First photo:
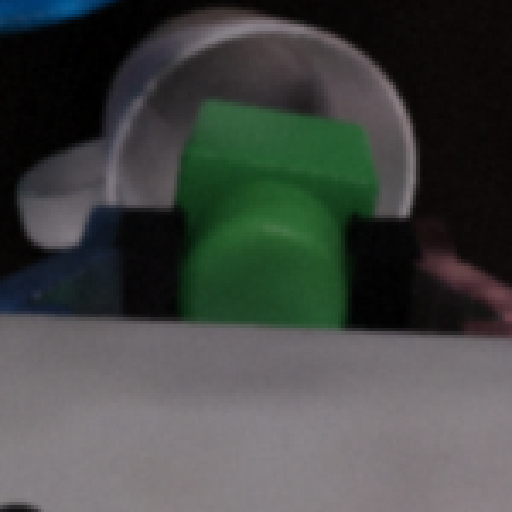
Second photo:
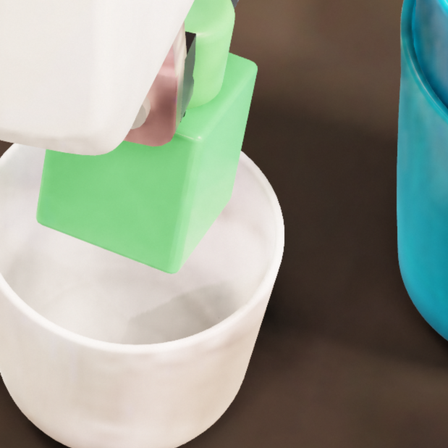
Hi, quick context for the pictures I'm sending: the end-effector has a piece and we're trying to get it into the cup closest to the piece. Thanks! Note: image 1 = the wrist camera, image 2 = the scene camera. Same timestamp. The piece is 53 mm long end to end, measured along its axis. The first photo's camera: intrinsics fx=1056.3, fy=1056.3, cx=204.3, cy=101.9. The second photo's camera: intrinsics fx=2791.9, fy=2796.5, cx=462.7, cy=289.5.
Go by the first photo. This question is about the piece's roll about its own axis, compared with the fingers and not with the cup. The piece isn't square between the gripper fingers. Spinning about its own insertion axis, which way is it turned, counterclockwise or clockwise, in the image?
clockwise
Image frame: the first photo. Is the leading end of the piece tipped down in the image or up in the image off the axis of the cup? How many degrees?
1° down
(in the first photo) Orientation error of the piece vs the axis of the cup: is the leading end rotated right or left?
right
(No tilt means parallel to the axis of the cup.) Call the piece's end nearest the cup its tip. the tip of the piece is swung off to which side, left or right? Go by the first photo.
right
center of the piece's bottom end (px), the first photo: (271, 189)
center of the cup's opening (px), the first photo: (263, 182)
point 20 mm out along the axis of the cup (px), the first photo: (290, 217)
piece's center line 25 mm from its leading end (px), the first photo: (267, 234)
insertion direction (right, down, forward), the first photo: [-0.19, -0.24, 0.95]
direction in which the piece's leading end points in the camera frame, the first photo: [0.09, -0.23, 0.97]
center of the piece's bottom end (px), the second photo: (134, 210)
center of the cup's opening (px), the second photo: (131, 225)
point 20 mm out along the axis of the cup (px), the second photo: (136, 165)
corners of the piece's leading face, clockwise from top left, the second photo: (95, 145), (233, 198), (175, 279), (31, 224)
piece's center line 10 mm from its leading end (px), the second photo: (141, 172)
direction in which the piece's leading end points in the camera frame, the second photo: [-0.21, 0.76, 0.61]
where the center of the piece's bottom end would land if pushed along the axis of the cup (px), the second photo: (133, 226)
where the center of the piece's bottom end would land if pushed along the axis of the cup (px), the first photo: (264, 180)
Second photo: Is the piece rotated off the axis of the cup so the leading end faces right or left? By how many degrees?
5° left
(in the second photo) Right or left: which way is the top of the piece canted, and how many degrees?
Right, 5 degrees
